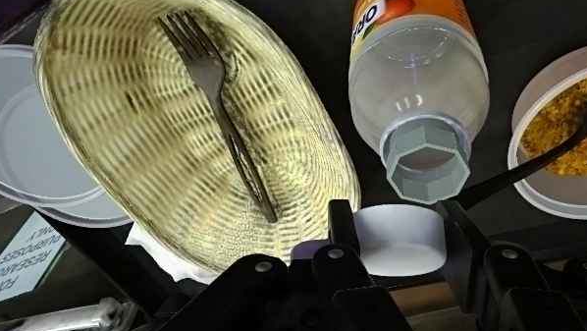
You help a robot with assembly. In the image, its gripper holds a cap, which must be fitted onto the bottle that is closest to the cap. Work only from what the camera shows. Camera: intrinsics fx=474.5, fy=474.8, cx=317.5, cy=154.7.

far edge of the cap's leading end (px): (398, 240)
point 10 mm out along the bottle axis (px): (431, 195)
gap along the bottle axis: 1.29 cm
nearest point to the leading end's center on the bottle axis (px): (432, 201)
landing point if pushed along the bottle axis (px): (392, 198)
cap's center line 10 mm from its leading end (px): (394, 251)
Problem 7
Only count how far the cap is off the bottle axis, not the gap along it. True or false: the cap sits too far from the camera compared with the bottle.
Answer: True
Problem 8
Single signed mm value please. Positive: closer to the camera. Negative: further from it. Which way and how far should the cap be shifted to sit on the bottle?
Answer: 9.2
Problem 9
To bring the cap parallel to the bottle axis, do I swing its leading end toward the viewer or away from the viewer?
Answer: away
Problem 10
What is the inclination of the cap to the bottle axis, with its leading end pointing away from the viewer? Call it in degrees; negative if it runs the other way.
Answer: -21.4
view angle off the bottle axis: 41.4°
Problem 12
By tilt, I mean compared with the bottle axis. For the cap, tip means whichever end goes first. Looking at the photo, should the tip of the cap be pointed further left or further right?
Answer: It should be pointed further left.
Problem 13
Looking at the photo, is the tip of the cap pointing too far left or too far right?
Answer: It's pointing too far right.
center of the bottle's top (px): (428, 175)
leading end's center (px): (393, 223)
